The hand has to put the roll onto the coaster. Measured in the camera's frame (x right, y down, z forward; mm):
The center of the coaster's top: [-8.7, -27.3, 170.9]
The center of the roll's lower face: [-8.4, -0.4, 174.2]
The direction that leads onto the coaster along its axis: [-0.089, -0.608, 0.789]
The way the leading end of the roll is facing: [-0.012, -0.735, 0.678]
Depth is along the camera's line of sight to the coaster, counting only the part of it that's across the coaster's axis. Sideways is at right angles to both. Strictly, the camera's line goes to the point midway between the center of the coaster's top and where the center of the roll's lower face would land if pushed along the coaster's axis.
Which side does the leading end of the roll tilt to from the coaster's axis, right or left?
right
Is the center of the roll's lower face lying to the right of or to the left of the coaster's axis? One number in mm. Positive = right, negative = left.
-2.1
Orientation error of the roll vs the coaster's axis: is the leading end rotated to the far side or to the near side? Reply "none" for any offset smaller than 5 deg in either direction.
near side
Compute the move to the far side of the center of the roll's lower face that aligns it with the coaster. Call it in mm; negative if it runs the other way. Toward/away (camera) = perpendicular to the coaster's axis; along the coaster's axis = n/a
-23.2
